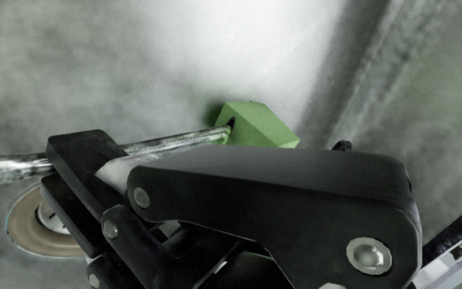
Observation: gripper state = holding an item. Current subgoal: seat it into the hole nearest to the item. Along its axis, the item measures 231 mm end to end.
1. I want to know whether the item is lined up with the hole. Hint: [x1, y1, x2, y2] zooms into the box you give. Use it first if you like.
[110, 50, 270, 210]
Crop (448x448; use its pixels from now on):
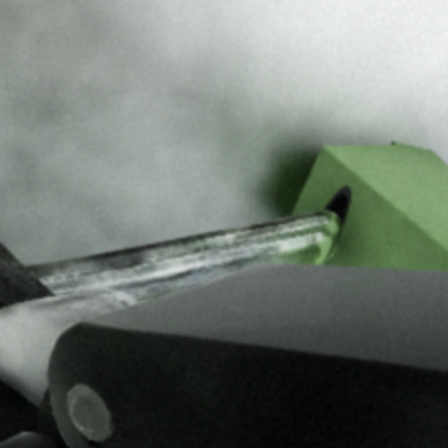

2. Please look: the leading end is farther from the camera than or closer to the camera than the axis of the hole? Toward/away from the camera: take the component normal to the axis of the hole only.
Closer

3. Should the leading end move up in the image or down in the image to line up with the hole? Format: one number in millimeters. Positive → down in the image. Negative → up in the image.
-3.9

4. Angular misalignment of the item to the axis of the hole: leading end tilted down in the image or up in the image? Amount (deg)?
Down, 1°

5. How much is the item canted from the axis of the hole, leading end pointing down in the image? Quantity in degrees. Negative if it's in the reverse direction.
1

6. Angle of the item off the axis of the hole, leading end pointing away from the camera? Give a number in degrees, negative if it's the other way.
1

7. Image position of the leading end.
[335, 245]

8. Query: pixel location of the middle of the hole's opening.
[326, 231]

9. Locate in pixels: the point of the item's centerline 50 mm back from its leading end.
[175, 269]

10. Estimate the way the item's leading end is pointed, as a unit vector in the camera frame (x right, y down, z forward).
[0.63, -0.12, 0.77]

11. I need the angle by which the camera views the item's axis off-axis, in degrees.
40°

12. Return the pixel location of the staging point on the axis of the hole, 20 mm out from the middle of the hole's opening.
[271, 239]

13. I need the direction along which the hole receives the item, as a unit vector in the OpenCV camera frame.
[0.63, -0.14, 0.76]

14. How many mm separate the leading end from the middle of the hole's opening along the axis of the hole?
2.3 mm

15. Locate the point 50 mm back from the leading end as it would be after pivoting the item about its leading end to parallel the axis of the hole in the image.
[175, 274]

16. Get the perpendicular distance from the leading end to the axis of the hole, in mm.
5.6 mm

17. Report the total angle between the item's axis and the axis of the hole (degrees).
1°
